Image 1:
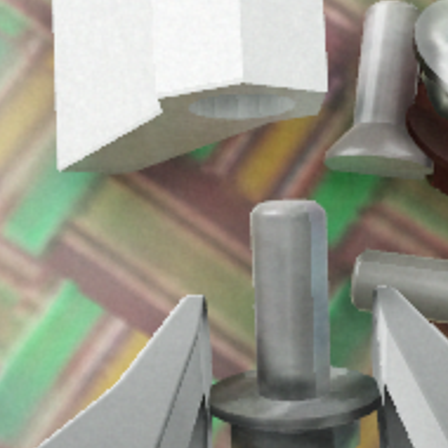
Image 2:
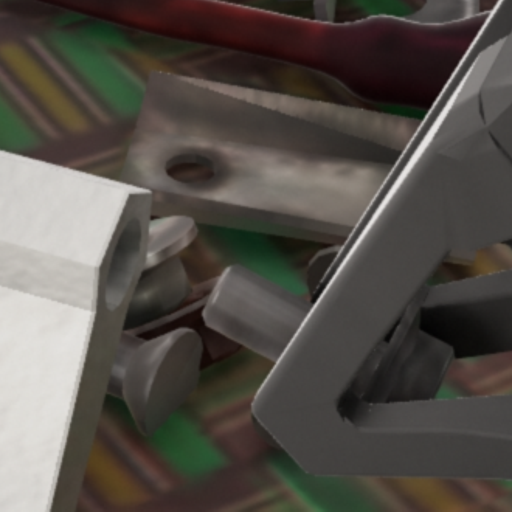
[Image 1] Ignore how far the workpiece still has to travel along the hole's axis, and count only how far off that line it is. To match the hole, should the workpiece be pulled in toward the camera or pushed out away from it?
Pulled in
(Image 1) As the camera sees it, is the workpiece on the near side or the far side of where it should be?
the far side
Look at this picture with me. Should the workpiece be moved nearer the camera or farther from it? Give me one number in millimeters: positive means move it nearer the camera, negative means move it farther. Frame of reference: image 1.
+4.7 mm
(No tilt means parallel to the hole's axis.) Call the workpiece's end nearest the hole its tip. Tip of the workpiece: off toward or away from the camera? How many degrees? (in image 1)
Toward, 15°
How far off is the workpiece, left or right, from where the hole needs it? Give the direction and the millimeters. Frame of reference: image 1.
5.5 mm right
